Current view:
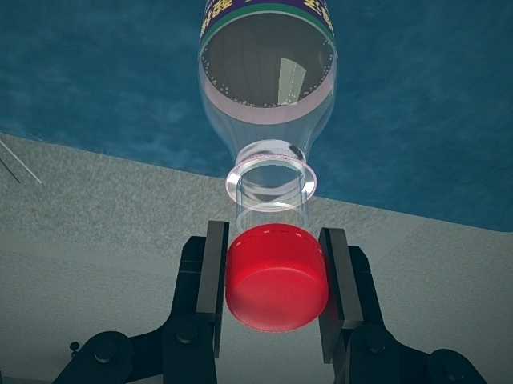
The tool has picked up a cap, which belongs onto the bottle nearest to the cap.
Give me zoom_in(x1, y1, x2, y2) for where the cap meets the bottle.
zoom_in(170, 150, 370, 350)
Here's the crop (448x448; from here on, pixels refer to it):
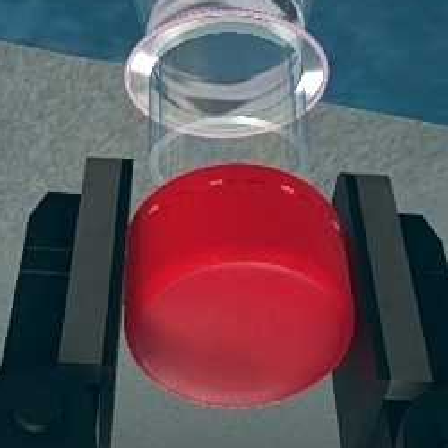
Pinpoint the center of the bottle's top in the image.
(229, 164)
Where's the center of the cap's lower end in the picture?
(233, 247)
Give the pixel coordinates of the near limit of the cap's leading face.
(230, 162)
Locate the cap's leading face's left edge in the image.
(125, 252)
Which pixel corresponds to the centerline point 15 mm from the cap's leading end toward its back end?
(239, 327)
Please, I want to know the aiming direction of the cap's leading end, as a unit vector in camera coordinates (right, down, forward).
[-0.02, -0.57, 0.82]
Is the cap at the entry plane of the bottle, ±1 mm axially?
no
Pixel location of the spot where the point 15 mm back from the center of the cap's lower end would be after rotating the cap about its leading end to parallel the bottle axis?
(236, 347)
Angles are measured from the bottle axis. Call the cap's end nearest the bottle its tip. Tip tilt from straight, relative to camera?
18° away from the camera.
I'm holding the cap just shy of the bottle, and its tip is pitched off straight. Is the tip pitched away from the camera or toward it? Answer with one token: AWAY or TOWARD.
AWAY
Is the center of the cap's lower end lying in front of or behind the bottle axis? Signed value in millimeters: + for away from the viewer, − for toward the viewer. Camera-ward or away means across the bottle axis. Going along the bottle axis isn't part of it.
-3.1
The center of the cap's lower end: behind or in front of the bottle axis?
in front
